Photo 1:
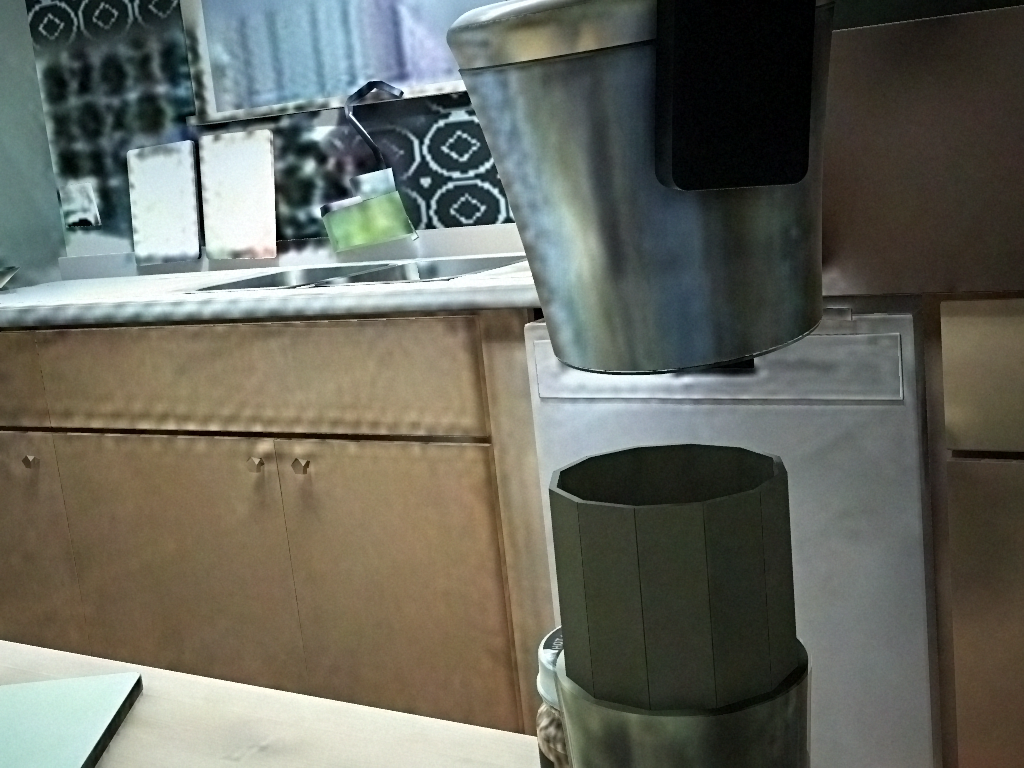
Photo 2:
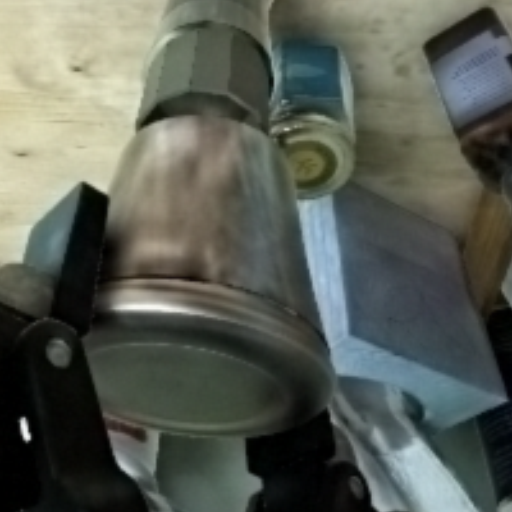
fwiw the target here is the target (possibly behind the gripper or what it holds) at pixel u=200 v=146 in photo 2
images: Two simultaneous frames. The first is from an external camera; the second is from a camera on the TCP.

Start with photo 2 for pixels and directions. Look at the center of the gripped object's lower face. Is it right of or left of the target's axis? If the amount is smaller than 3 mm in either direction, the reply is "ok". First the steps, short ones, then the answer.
Leading end at (204, 179), target at (200, 146)
Gap along the axis ≈ 24.3 mm
Pushed straight on, it lands at (209, 128)
Its miss has a component of 7.2 px right
Scale that way ≈ 3.24 px/mm
Offset = 7.2 / 3.24 = 2.2 mm
Final answer: ok
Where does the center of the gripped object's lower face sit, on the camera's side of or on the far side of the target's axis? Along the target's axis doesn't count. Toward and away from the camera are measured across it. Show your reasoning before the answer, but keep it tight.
Photo 2: leading end at (204, 179), target at (200, 146)
Photo 1: leading end at (685, 332), target at (666, 472)
Let g be the gap along the axis, d the offset away from photo 2's camera, and s the offset to the right in photo 2
s ≈ 2.2 mm
In photo 2 it looks 9.0 mm out along the axis: 0.61 g + 0.79 d - 0.01 s = 9.0
In photo 1 it looks 24.9 mm out along the axis: 0.96 g - 0.24 d - 0.12 s = 24.9
Solving: g = 24.4 mm, d = -7.4 mm
Final answer: camera's side
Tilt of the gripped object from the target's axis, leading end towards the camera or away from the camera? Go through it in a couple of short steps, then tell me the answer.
Leading end at (204, 179)
50 mm back along its center line: (185, 344)
If it were straight, that would be at (189, 330)
The difference has a component of 16.4 px away from the camera
At about 2.57 px/mm, that's 16.4 / 2.57 = 6.4 mm
Its tail end leans asin(6.4 / 50) = 7° that way, so its leading end points towards the camera
Final answer: towards
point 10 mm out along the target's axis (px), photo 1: (662, 418)
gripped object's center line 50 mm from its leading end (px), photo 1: (645, 48)
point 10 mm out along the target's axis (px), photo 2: (198, 166)
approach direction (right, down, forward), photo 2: [0.12, -0.71, 0.69]
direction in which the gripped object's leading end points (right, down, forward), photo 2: [0.14, -0.79, 0.59]
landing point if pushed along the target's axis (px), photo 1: (694, 462)
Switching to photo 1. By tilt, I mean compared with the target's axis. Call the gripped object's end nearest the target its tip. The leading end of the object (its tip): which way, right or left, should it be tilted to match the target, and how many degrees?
Left, 4°
